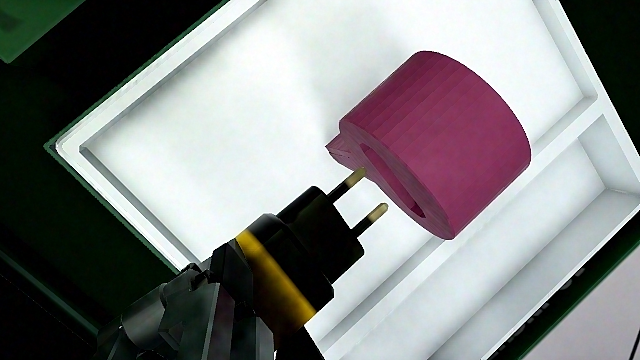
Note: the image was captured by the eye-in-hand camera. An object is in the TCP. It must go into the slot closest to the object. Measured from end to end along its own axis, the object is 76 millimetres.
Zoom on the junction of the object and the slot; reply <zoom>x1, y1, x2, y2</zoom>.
<zoom>220, 80, 460, 320</zoom>
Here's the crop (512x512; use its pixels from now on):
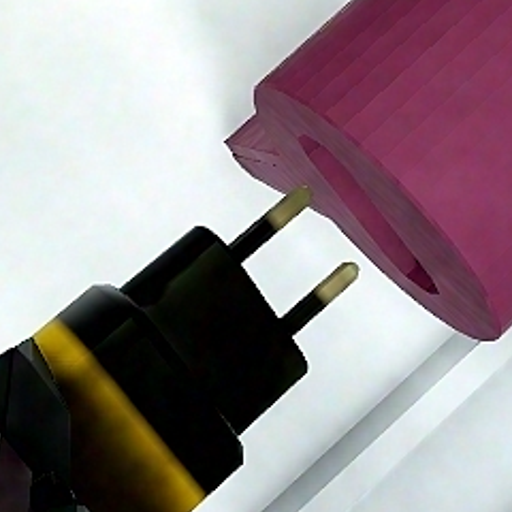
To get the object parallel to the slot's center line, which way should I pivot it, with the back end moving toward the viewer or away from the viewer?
away
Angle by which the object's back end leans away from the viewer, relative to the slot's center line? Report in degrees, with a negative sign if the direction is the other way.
-7
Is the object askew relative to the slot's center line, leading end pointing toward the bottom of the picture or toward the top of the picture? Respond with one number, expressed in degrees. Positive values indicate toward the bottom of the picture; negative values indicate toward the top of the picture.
1
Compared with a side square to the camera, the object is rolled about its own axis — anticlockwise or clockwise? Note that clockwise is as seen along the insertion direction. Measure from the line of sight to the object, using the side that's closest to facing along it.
clockwise
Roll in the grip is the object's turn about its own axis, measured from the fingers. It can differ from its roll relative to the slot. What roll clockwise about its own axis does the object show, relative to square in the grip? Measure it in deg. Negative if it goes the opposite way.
6
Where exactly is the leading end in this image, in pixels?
(332, 228)
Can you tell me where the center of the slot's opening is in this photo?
(368, 216)
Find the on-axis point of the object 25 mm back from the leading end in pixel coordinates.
(229, 319)
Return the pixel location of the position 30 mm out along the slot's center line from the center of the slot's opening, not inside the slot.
(246, 329)
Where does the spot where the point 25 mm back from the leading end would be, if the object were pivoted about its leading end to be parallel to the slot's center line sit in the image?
(230, 323)
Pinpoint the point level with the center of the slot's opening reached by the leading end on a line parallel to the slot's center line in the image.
(358, 205)
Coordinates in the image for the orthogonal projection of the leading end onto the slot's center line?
(342, 239)
